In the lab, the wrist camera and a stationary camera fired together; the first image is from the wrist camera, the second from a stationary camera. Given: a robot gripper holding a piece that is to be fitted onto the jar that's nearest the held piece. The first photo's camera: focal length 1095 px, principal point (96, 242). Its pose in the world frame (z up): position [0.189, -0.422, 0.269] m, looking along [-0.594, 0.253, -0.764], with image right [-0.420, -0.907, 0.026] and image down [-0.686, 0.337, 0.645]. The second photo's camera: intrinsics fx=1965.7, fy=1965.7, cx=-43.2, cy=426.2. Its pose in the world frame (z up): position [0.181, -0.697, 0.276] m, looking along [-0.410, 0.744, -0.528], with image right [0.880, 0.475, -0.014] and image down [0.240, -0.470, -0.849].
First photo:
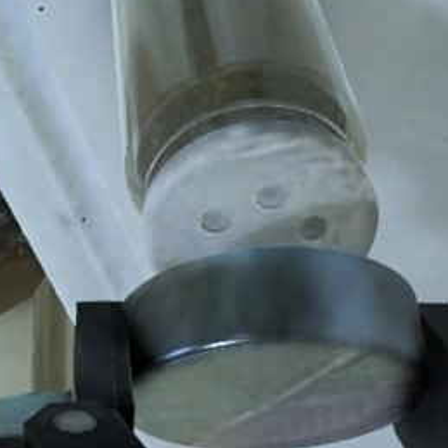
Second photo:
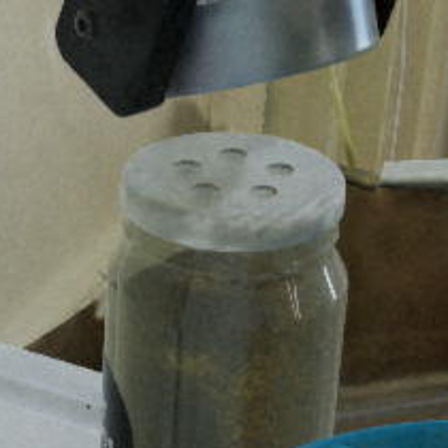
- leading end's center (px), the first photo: (263, 316)
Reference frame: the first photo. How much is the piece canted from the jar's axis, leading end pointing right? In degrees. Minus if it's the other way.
+6
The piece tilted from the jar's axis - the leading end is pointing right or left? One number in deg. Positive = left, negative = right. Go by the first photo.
-6
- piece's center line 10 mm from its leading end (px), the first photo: (269, 377)
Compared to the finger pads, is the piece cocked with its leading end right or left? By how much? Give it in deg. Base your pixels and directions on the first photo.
0 deg
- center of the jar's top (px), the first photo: (261, 236)
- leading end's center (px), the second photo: (247, 71)
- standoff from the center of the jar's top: 1.8 cm
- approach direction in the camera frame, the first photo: [-0.03, -0.64, 0.76]
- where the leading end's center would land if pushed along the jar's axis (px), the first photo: (247, 239)
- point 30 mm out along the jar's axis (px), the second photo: (244, 6)
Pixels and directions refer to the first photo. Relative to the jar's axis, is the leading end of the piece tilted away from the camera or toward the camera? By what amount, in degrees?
toward, 20 deg
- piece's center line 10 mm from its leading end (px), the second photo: (236, 12)
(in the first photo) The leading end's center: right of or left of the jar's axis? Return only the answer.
left
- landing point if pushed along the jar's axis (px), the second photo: (240, 169)
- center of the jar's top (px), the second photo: (233, 173)
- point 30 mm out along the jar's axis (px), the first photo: (290, 371)
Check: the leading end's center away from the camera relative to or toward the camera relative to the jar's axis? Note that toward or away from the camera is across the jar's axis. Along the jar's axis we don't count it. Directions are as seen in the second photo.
away
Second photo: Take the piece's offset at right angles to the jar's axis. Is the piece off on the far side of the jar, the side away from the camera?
Yes
